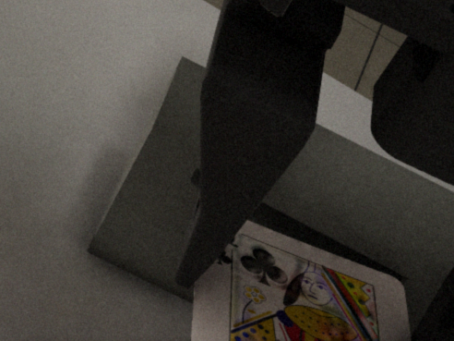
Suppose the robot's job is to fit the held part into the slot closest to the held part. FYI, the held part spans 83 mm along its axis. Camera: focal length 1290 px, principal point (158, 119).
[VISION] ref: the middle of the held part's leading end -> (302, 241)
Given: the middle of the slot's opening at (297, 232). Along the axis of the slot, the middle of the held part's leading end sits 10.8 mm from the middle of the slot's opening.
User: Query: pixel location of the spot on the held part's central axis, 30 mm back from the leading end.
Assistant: (305, 325)
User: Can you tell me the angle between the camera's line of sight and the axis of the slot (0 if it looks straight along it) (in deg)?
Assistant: 35 degrees
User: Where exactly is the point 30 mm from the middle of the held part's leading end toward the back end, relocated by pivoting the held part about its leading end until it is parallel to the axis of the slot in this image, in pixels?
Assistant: (287, 319)
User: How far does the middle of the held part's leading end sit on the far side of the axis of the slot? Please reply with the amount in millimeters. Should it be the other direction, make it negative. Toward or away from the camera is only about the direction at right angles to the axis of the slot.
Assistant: -5.1
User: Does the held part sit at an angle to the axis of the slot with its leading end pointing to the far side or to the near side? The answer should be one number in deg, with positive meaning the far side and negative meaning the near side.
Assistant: -2
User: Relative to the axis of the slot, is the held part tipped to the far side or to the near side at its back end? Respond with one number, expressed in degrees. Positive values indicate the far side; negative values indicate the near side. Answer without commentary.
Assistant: 2
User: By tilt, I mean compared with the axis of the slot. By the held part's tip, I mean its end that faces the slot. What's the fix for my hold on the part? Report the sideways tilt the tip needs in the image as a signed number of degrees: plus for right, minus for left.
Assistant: 8°
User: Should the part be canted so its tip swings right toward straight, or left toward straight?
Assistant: Right
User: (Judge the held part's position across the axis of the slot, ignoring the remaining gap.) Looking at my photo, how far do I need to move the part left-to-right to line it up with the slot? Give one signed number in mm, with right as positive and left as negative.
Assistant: -1.6 mm
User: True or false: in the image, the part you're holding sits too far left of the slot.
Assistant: False
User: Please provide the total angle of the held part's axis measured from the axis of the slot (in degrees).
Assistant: 8 degrees
